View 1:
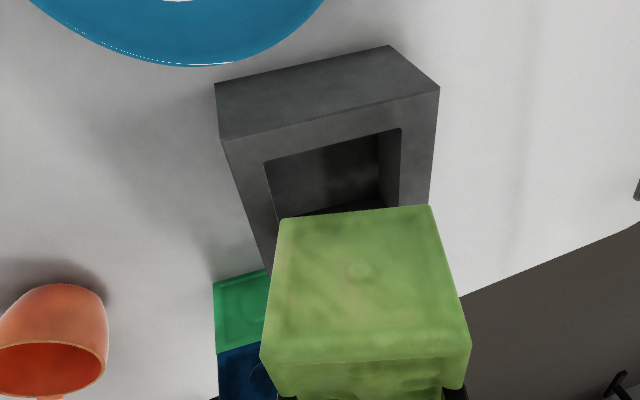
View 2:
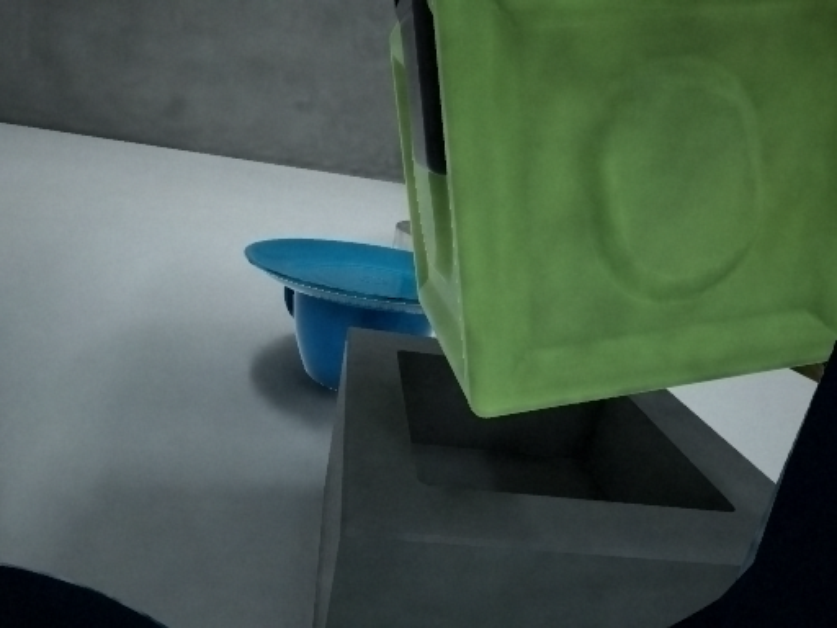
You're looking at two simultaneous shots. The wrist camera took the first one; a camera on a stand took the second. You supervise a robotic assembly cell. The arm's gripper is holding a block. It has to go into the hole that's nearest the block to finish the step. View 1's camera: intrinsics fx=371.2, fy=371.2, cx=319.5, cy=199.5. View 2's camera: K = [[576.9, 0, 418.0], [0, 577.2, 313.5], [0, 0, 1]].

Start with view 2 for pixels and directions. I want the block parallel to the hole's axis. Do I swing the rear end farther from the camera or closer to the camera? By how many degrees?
Farther, 6°
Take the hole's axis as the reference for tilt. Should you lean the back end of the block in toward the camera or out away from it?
away
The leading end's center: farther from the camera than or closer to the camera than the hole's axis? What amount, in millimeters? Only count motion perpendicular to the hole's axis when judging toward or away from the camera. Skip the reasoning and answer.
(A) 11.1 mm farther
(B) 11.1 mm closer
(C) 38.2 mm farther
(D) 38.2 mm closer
B
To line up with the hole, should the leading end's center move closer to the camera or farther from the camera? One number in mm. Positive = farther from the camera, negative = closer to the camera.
11.1
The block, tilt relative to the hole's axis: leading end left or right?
Right
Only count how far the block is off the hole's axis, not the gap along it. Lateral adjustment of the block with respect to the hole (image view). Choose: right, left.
Left
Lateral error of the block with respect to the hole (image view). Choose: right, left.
Right
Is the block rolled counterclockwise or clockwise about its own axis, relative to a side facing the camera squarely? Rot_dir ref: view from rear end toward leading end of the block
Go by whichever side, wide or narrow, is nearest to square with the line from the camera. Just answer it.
Counterclockwise
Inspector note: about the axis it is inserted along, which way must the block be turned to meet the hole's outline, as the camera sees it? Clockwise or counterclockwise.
clockwise
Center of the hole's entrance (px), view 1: (339, 197)
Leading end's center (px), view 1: (359, 257)
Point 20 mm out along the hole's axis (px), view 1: (353, 229)
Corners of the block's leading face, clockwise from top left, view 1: (278, 216), (430, 201), (425, 291), (305, 300)
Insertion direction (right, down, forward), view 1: [-0.25, -0.63, 0.74]
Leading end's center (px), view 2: (591, 326)
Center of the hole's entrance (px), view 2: (537, 416)
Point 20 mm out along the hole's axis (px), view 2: (561, 326)
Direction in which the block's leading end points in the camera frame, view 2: [0.10, 0.95, 0.31]
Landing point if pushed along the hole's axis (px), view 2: (557, 448)
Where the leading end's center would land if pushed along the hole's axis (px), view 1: (341, 217)
